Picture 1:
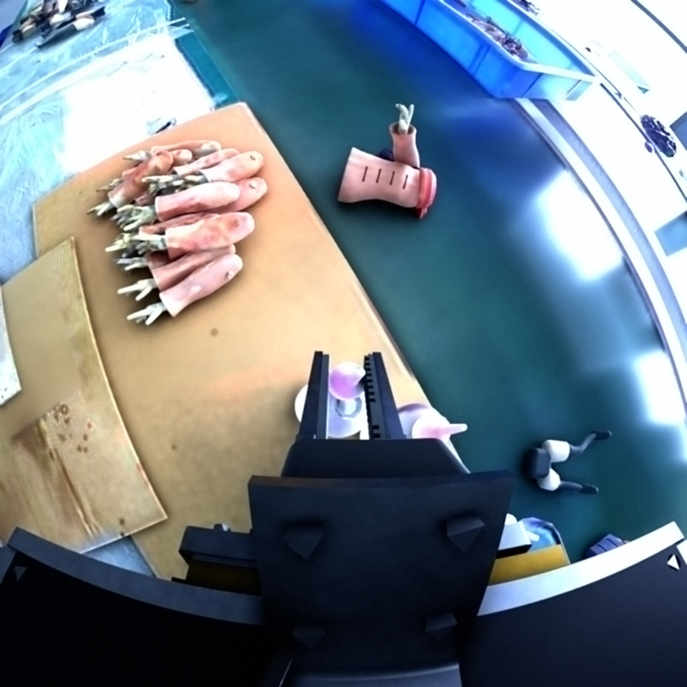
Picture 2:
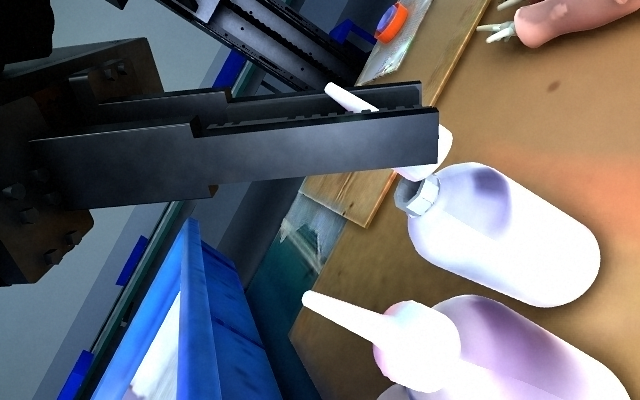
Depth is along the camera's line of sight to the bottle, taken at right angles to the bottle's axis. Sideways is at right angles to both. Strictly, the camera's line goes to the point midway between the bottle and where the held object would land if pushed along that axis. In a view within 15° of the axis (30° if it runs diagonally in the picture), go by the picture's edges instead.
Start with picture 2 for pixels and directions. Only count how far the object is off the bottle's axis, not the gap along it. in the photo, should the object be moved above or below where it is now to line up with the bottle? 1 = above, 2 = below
2

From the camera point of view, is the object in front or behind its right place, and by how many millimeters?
In front, 0.9 mm
